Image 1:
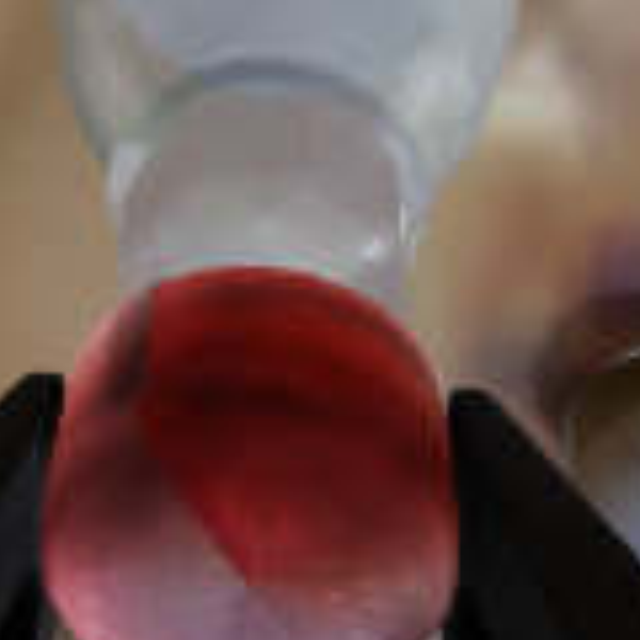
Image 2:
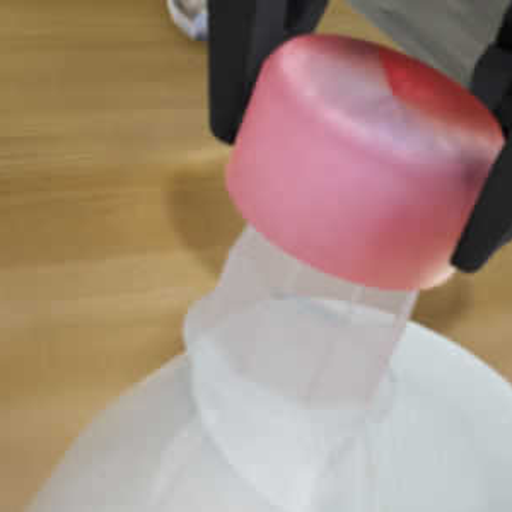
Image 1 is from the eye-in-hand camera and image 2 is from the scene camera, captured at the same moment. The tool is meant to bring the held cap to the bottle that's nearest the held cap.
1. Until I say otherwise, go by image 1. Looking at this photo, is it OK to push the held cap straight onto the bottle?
No. Shift the held cap 5 mm nearer to the camera. Then guide it straight on.
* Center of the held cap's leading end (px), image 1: [255, 423]
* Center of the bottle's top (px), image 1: [261, 293]
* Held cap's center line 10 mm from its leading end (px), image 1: [252, 511]
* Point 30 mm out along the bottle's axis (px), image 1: [246, 551]
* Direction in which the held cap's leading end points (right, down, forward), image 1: [0.03, -0.50, 0.87]
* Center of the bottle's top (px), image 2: [326, 270]
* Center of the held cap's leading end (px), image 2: [343, 211]
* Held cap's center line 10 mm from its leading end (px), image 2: [373, 145]
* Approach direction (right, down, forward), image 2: [-0.34, 0.78, 0.52]
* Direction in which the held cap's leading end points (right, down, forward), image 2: [-0.35, 0.78, 0.52]
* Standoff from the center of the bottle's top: 12 mm
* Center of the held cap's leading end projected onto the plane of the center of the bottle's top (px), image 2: [313, 284]
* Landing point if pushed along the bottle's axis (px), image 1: [260, 334]
